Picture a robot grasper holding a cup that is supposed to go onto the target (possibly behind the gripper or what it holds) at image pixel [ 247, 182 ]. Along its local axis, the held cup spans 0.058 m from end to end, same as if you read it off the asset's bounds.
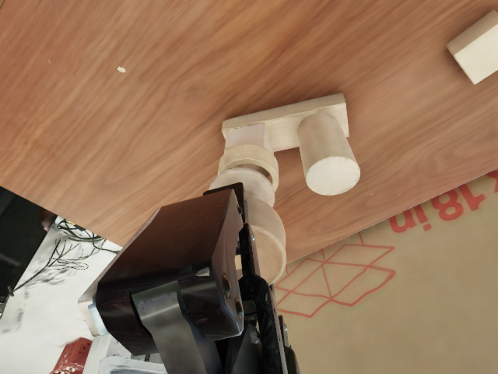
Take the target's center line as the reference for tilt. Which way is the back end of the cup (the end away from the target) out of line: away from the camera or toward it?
Toward it
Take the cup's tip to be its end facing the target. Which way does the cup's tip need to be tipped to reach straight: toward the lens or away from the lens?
Toward the lens, by 13°.
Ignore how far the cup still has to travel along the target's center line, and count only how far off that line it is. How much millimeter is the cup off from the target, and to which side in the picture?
3.8 mm to the left
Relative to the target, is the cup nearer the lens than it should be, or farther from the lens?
Nearer
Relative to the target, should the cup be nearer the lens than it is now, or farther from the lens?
Farther
